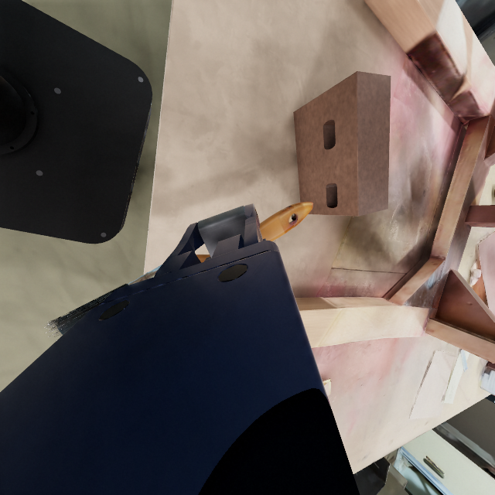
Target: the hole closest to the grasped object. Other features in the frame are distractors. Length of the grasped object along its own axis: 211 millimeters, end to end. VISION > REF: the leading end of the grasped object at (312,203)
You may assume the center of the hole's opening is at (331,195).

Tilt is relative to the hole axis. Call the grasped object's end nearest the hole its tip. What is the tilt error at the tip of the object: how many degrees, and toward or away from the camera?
7° away from the camera

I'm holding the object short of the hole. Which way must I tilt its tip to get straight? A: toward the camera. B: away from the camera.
A

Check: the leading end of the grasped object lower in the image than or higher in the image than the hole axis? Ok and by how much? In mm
lower, 4.0 mm

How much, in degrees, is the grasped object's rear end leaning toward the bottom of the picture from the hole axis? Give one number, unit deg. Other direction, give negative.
15
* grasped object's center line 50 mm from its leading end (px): (276,225)
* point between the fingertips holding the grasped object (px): (250,245)
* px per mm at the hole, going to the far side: 0.8
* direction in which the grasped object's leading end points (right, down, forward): [0.76, -0.48, 0.44]
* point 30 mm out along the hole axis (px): (308,199)
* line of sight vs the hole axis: 43 deg
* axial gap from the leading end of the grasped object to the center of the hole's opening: 25.9 mm
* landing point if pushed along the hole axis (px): (331,199)
